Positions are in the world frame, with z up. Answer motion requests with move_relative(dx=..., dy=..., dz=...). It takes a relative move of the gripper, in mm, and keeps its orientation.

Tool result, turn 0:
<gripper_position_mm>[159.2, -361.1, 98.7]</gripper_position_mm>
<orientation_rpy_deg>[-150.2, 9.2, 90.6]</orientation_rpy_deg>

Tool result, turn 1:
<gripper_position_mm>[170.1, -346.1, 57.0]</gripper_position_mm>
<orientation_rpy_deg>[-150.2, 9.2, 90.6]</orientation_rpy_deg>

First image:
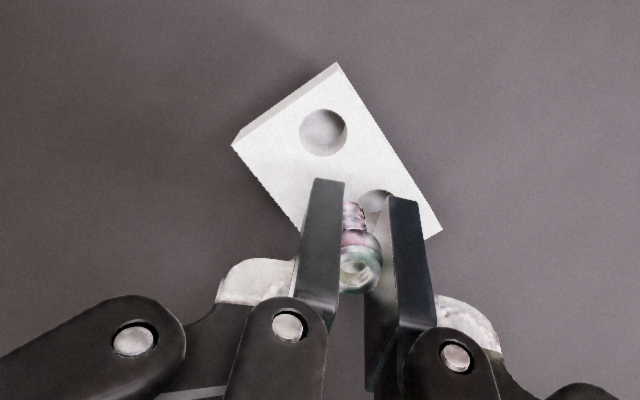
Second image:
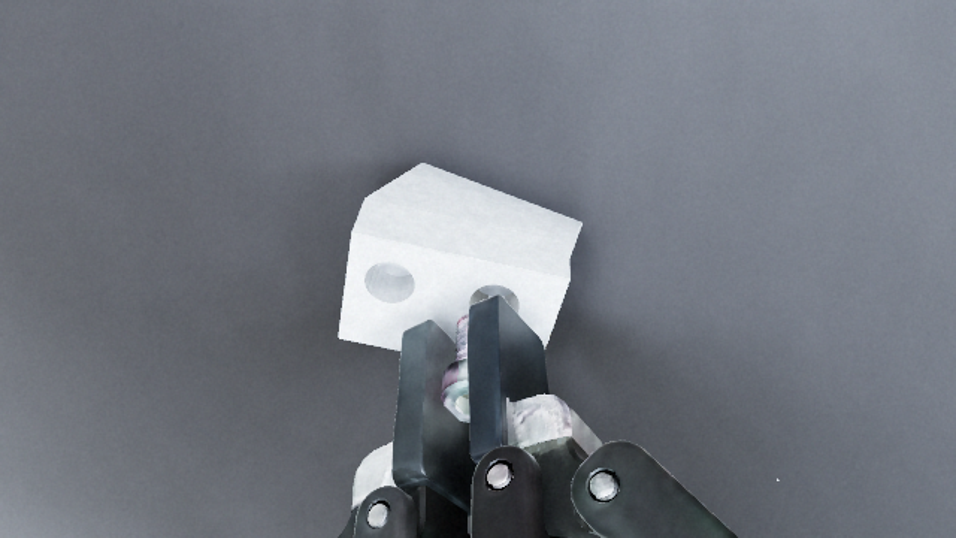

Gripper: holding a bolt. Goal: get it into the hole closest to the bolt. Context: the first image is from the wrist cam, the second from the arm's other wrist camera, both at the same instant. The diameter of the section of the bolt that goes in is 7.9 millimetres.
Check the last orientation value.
[-150.2, 9.2, 90.6]
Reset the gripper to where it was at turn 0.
move_relative(dx=-10.9, dy=-15.0, dz=41.7)
